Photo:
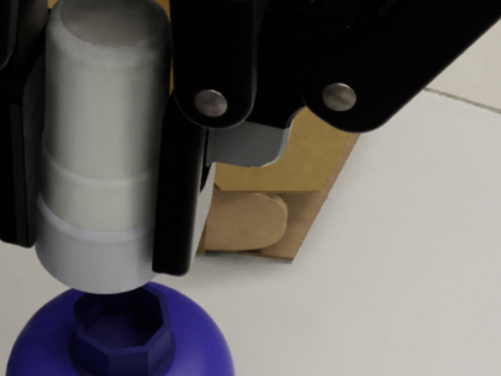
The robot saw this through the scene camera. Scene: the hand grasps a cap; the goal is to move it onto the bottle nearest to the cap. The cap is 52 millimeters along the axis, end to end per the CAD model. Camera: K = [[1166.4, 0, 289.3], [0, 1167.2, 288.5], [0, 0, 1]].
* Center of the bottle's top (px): [122, 314]
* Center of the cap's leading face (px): [103, 244]
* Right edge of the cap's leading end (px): [171, 245]
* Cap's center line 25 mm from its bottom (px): [106, 144]
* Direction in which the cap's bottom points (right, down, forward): [-0.14, 0.65, 0.75]
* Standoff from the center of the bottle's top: 0.021 m
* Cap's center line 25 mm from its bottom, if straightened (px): [102, 151]
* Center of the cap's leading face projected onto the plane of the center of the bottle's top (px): [104, 308]
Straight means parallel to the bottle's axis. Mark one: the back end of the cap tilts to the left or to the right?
right
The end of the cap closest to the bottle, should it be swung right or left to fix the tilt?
It should be swung right.
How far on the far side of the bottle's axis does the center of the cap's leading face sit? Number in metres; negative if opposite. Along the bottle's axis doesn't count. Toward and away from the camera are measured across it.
+0.001
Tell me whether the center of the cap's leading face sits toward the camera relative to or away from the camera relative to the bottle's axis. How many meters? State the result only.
Away, 0.001 m
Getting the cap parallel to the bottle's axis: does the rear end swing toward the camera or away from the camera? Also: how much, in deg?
Toward, 4°
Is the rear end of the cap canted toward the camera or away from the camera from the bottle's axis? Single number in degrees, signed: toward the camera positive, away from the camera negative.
-4
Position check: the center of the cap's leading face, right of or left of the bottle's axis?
Left
